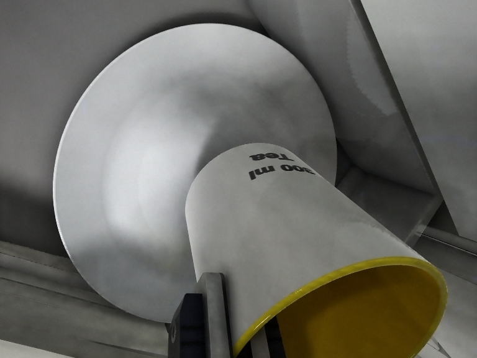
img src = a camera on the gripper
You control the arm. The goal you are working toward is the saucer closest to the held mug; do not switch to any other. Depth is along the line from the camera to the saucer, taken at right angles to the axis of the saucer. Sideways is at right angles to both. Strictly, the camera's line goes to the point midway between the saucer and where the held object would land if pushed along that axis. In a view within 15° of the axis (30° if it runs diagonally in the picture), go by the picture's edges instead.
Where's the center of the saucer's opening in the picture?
[231, 188]
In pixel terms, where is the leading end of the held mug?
[250, 203]
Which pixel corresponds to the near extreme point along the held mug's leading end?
[198, 172]
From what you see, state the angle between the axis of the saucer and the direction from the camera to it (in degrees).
32°
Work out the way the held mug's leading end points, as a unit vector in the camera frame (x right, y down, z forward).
[-0.27, -0.45, 0.85]
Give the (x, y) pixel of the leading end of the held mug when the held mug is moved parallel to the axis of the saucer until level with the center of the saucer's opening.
[240, 197]
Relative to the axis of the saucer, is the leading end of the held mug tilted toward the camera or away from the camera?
Away
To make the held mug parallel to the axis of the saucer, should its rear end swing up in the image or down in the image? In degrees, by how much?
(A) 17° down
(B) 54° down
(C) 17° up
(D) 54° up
C
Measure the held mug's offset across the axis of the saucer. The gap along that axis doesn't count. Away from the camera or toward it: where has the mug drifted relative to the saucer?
Away from it
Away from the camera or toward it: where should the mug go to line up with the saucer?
Toward it
